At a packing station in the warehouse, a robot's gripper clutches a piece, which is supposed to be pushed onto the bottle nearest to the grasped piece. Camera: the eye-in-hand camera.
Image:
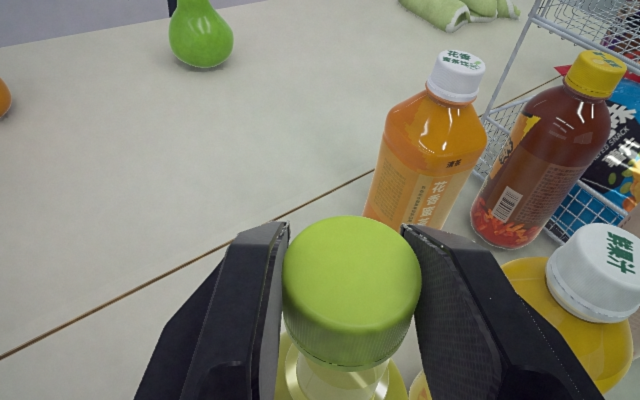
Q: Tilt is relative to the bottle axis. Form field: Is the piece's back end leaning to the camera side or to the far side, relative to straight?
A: The back end leans 3° to the camera side.
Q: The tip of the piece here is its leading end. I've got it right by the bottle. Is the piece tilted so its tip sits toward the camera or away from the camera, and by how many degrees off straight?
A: Tip away from the camera, 3°
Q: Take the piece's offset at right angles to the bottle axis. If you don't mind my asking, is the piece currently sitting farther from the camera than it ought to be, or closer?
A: closer
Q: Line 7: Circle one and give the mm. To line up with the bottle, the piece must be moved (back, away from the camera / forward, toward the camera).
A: Back, away from the camera, 2.5 mm
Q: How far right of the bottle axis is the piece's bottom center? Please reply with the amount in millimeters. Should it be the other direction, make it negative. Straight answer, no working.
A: -2.9
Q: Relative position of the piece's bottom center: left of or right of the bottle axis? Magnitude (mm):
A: left, 2.9 mm
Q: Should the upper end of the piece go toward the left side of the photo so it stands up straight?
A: No
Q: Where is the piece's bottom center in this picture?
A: [345, 309]
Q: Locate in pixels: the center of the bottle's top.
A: [346, 344]
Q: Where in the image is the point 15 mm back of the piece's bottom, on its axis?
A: [350, 274]
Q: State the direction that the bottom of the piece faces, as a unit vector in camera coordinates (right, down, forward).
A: [-0.03, 0.69, 0.72]
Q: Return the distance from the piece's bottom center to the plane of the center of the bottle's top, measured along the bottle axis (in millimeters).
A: 20.2 mm
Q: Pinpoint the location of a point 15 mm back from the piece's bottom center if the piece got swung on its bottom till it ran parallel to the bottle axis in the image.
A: [356, 273]
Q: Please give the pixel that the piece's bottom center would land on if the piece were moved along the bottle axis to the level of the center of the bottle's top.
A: [333, 348]
